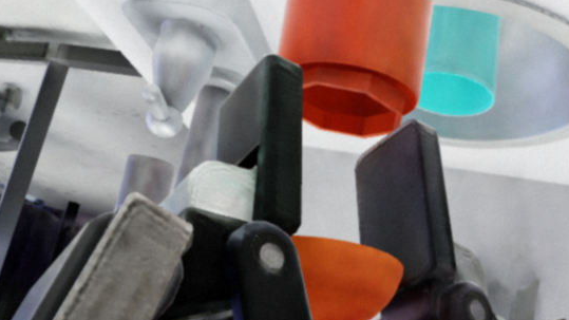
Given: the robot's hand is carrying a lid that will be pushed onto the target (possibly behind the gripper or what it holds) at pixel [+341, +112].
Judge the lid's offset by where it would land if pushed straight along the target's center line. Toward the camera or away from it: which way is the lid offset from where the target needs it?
Toward
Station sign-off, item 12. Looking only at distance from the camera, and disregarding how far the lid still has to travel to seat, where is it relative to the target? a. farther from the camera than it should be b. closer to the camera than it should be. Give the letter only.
b
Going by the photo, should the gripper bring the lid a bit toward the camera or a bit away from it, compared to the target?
A bit away from the camera, 12.6 mm.
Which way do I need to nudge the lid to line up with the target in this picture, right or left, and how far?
Left, 1.4 mm
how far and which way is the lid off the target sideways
1.4 mm right
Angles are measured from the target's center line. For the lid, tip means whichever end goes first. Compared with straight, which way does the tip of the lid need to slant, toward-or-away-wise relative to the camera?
Toward the camera
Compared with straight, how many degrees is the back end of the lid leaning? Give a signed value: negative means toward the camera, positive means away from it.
-6°
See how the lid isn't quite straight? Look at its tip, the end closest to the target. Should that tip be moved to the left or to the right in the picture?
Right
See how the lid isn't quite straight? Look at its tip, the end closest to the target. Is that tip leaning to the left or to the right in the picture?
Left
